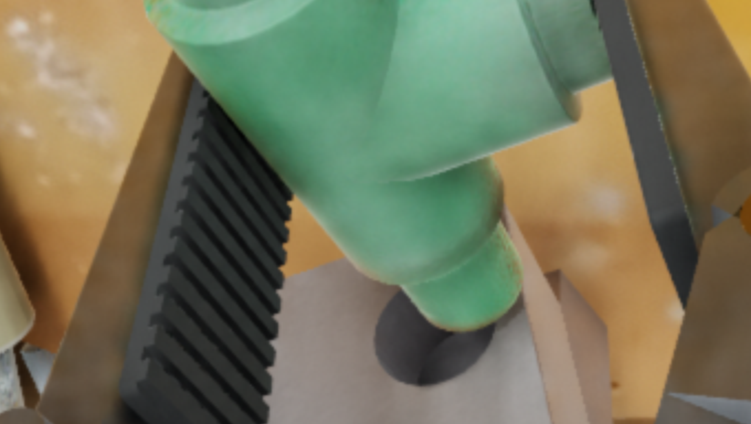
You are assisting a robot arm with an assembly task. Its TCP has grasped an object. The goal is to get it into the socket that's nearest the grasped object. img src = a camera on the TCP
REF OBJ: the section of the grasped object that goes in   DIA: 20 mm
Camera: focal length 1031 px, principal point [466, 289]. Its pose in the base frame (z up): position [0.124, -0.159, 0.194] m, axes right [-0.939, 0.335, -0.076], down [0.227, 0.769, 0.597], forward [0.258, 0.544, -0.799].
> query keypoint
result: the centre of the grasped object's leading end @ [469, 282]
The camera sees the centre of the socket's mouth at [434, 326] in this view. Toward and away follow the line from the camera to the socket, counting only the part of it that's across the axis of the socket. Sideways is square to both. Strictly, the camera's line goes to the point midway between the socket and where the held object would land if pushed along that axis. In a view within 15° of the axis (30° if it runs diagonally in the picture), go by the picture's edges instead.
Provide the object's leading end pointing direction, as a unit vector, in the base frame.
[0.01, 0.91, -0.41]
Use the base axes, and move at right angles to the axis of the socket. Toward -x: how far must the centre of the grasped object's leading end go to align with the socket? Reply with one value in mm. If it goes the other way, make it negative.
-8.9
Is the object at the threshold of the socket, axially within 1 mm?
no
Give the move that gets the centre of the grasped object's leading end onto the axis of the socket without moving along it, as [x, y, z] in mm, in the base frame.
[8.9, 1.4, 3.7]
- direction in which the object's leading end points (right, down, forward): [0.32, 0.46, 0.83]
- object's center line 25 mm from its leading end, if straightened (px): [415, 198]
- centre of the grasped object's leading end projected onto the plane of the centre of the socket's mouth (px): [479, 297]
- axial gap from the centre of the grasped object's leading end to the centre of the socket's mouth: 5.4 mm
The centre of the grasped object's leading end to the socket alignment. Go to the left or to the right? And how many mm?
9.7 mm left
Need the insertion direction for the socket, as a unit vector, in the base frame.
[0.00, 0.94, -0.35]
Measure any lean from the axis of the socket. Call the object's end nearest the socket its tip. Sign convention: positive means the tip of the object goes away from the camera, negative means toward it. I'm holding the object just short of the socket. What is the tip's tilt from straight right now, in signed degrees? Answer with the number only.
4
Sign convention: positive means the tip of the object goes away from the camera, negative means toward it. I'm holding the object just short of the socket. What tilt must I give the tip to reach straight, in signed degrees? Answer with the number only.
-4
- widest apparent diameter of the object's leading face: 113 px
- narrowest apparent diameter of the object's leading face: 93 px
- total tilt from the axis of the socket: 4 deg
